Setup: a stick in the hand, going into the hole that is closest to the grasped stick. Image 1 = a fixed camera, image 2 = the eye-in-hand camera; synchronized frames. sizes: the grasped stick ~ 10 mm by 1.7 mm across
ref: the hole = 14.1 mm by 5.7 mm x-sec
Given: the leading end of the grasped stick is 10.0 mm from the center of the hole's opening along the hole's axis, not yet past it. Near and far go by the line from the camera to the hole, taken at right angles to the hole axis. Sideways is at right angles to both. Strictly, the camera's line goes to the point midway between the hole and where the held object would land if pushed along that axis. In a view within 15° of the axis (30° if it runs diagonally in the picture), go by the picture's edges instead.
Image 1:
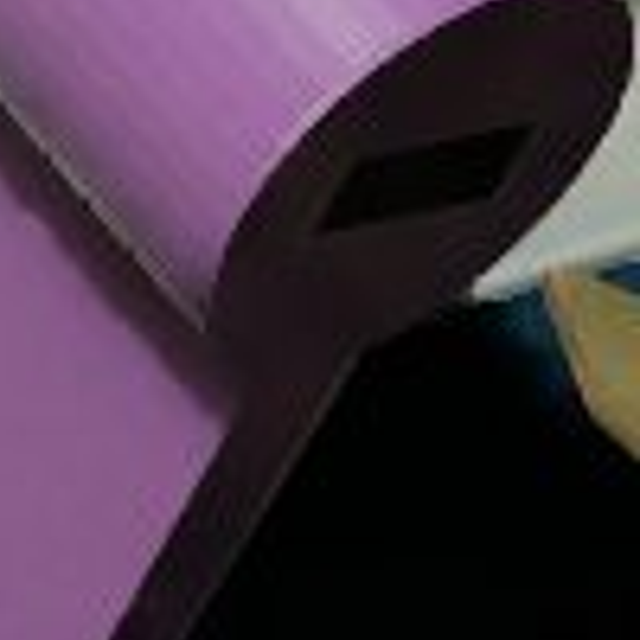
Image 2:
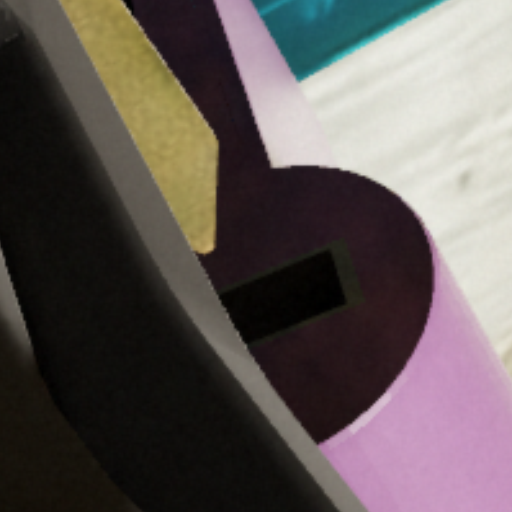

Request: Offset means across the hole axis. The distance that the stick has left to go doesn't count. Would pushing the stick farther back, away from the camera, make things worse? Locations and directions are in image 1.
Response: No
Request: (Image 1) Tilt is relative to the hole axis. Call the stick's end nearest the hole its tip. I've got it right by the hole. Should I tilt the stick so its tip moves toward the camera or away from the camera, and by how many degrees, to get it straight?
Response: Tip toward the camera, 3°
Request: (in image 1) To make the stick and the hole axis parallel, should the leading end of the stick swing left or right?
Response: Right
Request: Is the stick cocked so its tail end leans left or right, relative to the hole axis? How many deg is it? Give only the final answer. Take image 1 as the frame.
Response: 6° right
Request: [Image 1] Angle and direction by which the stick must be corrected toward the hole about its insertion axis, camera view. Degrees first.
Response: 11° clockwise
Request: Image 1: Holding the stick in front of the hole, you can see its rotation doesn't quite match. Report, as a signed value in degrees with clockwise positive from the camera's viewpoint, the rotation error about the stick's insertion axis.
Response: -11 degrees
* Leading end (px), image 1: (550, 277)
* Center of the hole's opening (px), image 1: (424, 178)
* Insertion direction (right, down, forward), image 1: [-0.54, -0.69, 0.48]
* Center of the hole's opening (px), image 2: (251, 311)
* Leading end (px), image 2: (204, 243)
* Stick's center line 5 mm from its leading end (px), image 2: (176, 204)
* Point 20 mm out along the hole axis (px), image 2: (138, 132)
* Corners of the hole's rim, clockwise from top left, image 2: (160, 319), (329, 248), (347, 303), (172, 374)
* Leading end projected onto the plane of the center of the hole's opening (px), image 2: (260, 330)
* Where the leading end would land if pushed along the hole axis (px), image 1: (437, 151)
